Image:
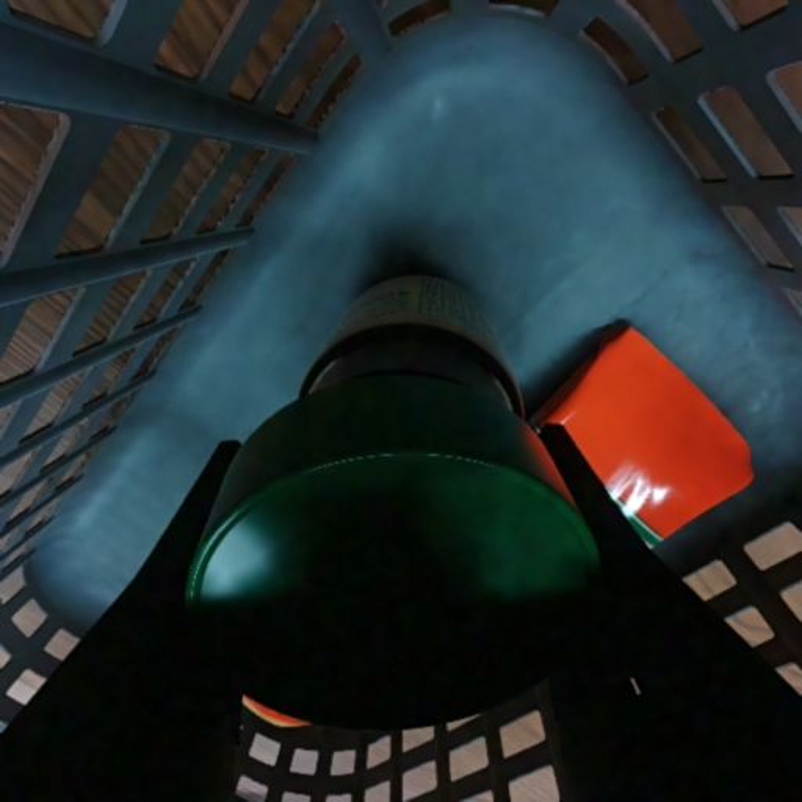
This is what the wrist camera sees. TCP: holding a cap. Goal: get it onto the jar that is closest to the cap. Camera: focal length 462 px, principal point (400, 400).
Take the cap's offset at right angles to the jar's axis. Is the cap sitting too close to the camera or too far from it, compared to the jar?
Too close
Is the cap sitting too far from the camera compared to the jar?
No
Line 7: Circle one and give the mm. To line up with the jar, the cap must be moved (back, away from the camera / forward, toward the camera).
Back, away from the camera, 6 mm
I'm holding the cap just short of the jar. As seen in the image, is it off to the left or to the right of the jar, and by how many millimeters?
To the left, 1 mm
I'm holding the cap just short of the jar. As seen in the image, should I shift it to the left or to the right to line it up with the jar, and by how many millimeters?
To the right, 1 mm
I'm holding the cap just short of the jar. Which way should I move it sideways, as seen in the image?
Right.
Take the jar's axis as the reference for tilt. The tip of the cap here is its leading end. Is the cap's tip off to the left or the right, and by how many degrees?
The left, 8°
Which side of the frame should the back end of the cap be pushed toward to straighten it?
Left
